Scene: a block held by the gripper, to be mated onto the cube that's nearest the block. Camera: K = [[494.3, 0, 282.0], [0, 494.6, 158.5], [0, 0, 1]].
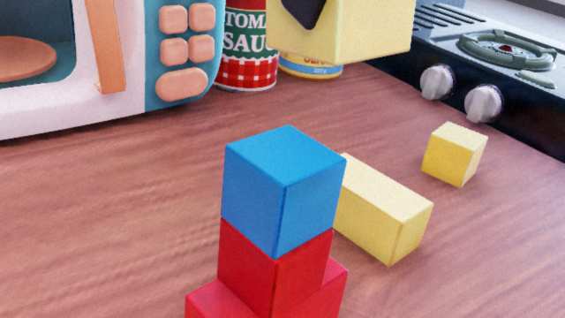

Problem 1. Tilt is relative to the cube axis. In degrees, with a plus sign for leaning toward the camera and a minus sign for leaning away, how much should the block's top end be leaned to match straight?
+5.9°
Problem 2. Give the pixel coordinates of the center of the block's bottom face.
(337,49)
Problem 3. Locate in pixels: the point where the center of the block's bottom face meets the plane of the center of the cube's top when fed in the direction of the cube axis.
(317,157)
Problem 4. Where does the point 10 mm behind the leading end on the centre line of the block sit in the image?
(339,13)
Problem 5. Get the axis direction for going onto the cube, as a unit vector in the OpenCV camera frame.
[-0.12, 0.85, 0.51]
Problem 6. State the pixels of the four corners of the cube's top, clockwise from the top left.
(223,143), (289,122), (349,159), (284,187)
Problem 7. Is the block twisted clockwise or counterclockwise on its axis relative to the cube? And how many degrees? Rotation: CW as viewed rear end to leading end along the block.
clockwise, 3.3°
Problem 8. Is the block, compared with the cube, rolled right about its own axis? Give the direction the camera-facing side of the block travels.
no
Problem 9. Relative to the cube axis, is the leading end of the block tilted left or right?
right
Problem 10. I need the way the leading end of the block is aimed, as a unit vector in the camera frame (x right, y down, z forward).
[-0.02, 0.91, 0.41]
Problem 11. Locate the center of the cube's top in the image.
(286,151)
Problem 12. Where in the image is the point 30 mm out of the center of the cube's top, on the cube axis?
(299,63)
